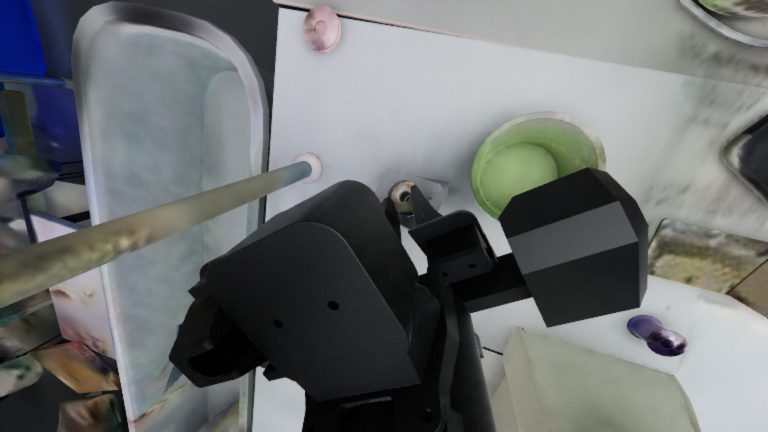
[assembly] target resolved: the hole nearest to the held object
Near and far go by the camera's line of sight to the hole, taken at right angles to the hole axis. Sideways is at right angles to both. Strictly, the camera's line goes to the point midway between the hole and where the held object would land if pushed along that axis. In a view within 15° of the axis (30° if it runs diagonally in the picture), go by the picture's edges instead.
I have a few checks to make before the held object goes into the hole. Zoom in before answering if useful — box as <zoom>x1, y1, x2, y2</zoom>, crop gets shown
<zoom>360, 170, 470, 280</zoom>
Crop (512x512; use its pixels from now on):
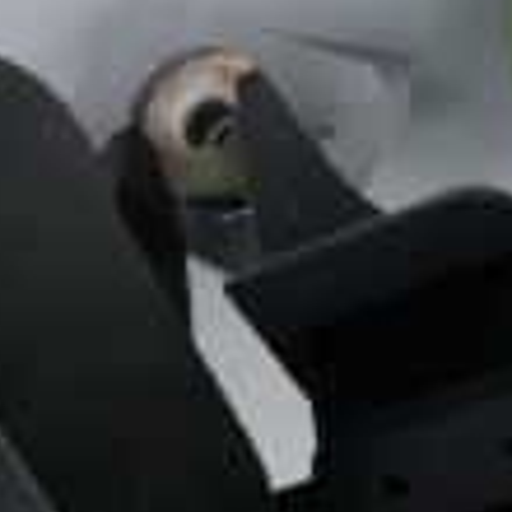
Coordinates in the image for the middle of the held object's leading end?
[235, 148]
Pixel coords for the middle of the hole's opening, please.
[188, 112]
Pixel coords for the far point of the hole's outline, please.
[147, 77]
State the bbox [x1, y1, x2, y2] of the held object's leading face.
[173, 82, 300, 217]
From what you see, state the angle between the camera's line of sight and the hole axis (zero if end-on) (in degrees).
40°
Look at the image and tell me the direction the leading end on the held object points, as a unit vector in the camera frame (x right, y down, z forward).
[0.52, 0.24, 0.82]
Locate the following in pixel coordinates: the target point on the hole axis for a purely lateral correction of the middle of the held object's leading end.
[179, 103]
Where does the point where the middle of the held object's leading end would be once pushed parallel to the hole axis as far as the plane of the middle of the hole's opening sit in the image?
[244, 156]
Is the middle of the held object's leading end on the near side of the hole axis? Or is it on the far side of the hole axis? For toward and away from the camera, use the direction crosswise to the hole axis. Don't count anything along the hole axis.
near side
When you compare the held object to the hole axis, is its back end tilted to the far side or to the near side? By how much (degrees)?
near side, 6°
